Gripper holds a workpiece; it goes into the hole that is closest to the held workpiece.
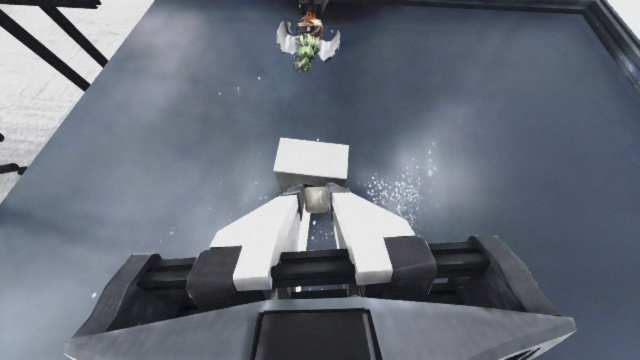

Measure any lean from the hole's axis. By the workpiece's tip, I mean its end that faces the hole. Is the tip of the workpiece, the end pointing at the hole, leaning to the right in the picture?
No

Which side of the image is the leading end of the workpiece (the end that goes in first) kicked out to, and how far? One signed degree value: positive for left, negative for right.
9°

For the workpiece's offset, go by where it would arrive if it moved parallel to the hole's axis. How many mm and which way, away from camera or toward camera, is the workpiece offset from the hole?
11 mm toward the camera.

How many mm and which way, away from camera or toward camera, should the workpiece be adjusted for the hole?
11 mm away from the camera.

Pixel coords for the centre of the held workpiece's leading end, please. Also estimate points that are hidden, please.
[315, 187]

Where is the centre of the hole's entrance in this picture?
[305, 187]

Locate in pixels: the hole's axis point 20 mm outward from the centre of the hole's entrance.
[302, 210]

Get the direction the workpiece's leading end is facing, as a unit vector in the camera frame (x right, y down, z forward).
[-0.05, -0.91, 0.40]

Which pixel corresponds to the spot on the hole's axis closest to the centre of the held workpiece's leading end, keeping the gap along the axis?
[305, 191]
